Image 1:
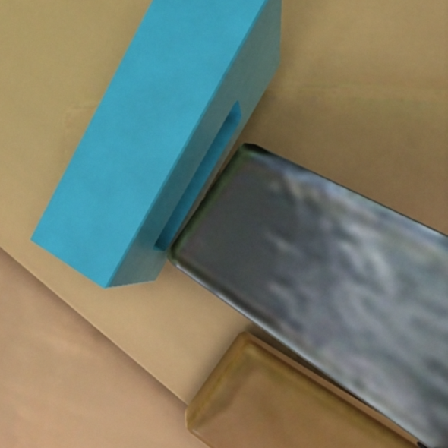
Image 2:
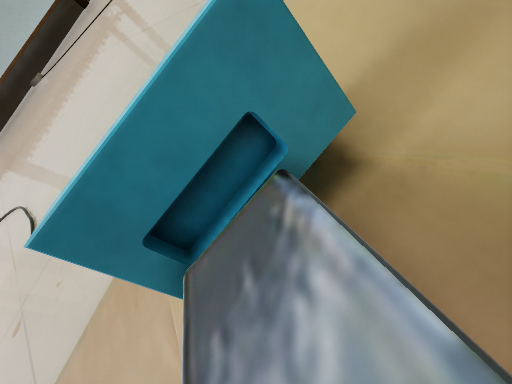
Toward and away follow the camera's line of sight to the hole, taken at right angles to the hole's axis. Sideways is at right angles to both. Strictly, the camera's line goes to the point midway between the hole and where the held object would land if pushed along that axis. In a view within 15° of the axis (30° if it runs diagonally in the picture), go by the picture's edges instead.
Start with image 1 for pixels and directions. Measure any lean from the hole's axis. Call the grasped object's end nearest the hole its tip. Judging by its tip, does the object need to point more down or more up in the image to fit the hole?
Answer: down
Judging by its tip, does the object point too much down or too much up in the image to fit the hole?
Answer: up
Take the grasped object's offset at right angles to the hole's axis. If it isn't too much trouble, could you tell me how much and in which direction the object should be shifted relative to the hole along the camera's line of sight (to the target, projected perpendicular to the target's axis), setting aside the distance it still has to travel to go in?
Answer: 17.7 mm toward the camera
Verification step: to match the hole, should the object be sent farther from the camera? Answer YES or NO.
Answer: NO
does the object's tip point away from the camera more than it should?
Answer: yes
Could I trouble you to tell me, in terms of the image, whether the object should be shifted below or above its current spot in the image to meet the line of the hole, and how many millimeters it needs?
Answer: Above, 6.5 mm
